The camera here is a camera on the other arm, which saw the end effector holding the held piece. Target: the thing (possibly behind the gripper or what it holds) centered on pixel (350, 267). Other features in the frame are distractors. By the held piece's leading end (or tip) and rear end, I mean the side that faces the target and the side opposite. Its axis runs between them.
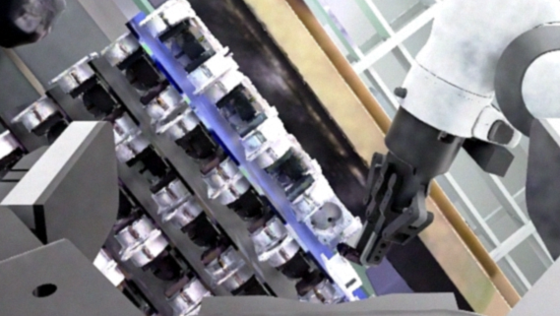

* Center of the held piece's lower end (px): (349, 256)
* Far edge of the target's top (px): (351, 266)
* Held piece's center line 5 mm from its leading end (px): (351, 252)
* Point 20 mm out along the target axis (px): (365, 256)
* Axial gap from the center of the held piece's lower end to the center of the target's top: 6.3 mm
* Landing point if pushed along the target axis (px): (344, 260)
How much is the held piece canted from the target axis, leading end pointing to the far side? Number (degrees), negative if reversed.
14
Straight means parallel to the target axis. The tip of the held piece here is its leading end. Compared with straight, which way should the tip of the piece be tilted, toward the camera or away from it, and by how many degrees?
Toward the camera, 14°
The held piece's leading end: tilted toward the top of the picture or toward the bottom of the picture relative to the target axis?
Down
